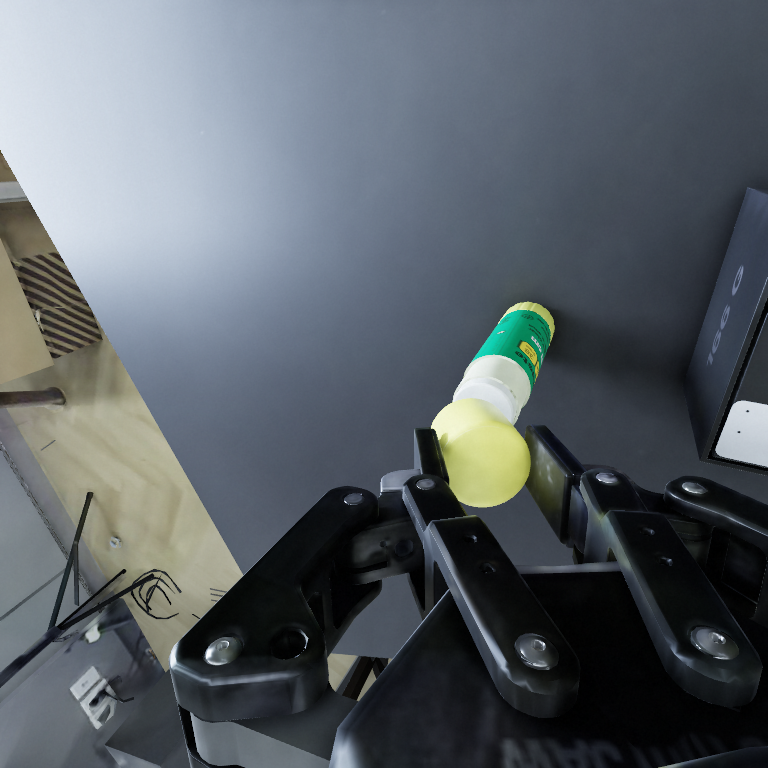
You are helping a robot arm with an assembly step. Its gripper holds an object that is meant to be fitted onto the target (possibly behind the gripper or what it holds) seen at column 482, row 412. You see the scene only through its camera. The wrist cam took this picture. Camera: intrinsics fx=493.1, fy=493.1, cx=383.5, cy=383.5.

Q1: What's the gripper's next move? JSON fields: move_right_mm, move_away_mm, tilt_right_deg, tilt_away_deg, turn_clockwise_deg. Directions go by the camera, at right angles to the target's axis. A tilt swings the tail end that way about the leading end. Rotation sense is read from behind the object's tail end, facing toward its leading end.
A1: {"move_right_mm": -0.2, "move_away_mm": -5.5, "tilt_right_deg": -18, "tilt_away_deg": 21, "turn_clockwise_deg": 0}
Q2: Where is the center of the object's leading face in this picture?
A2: [469, 436]
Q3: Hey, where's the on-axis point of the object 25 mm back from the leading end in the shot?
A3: [482, 461]
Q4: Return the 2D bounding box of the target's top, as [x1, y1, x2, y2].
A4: [451, 383, 514, 439]
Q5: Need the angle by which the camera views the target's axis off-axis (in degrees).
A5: 31 deg
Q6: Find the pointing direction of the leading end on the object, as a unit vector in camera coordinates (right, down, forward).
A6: [-0.01, -0.23, 0.97]
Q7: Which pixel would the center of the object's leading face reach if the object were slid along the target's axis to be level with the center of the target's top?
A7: [477, 422]
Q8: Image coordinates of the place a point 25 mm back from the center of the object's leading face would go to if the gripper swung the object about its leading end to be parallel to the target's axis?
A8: [450, 472]
